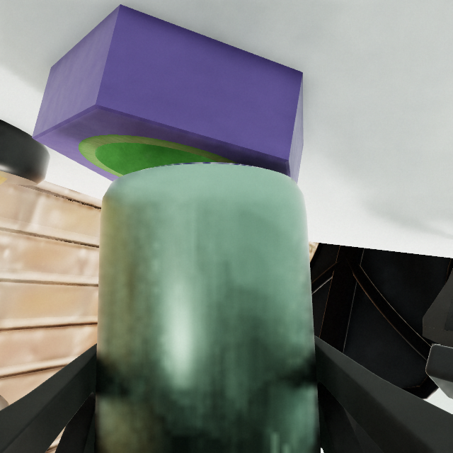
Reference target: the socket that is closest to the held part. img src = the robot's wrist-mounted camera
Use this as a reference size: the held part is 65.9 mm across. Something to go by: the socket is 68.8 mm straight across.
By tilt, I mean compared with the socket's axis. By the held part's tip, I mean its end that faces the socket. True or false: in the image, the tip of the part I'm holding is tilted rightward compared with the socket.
False

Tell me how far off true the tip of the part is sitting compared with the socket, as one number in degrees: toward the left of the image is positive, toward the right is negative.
12°

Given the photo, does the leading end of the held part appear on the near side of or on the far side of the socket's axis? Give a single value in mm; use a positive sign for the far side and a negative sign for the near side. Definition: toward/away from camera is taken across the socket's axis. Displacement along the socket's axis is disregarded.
-34.7

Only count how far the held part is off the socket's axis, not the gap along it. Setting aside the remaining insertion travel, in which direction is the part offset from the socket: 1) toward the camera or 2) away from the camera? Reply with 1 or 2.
1

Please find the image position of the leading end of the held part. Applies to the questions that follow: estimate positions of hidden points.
(205, 187)

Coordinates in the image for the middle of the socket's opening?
(176, 175)

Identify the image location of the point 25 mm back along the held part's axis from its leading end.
(206, 261)

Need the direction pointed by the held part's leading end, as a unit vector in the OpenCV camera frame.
[-0.03, -0.99, 0.13]

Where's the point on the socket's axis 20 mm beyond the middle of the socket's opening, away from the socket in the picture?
(167, 219)

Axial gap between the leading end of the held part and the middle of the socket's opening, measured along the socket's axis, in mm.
10.8 mm

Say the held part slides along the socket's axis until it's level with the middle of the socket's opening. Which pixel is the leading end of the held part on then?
(210, 156)

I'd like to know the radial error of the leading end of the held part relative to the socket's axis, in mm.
36.6
